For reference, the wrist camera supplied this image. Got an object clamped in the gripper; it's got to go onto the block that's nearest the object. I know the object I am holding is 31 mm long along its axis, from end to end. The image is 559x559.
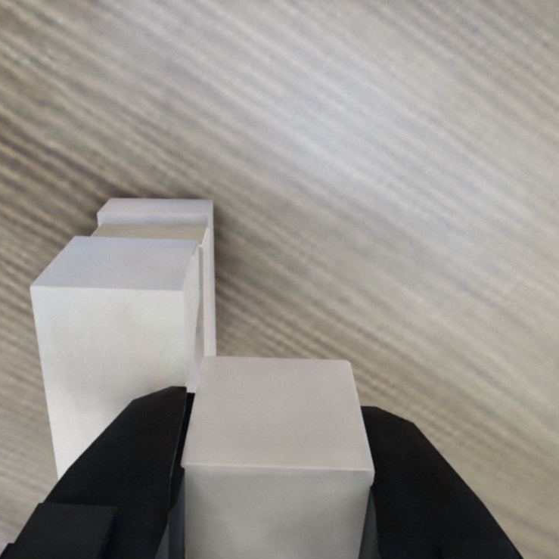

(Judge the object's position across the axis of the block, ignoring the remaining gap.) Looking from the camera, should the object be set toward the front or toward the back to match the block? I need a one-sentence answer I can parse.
It should be set toward the back.
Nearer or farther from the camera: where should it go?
farther
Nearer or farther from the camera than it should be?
nearer
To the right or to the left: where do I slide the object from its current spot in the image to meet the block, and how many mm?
To the left, 32.0 mm
